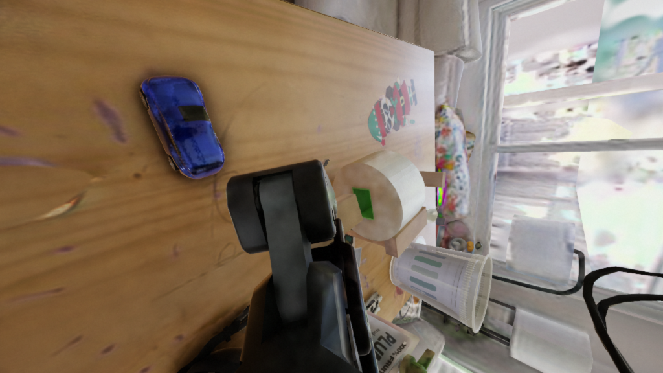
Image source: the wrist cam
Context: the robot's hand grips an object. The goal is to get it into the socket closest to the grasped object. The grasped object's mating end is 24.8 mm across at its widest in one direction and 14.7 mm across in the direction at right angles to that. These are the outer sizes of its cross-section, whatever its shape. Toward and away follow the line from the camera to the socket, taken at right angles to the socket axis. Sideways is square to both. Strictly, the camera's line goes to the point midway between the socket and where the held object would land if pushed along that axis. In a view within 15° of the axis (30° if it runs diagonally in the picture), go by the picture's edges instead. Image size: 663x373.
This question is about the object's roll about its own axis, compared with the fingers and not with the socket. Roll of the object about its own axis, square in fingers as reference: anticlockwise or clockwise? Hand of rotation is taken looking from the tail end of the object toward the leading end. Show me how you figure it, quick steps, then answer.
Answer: Across its leading end, its midline runs from (349, 193) to (357, 219)
Square in the fingers, that would run from (350, 193) to (355, 219)
So it's rolled about 8° anticlockwise
So: Anticlockwise
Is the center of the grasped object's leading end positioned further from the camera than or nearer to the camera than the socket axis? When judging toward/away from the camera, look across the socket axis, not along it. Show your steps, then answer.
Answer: Leading end at (353, 206), socket at (363, 203)
Gap along the axis ≈ 20.2 mm
Pushed straight in, it lands at (366, 197)
Its miss has a component of 6.3 px nearer to the camera
Scale that way ≈ 0.75 px/mm
Offset = 6.3 / 0.75 = 8.4 mm
So: Nearer
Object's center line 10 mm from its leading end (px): (346, 211)
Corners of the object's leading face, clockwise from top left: (343, 193), (355, 193), (363, 220), (351, 219)
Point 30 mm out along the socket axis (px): (342, 217)
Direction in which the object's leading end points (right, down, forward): [0.68, -0.35, 0.64]
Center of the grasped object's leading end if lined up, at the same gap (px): (349, 212)
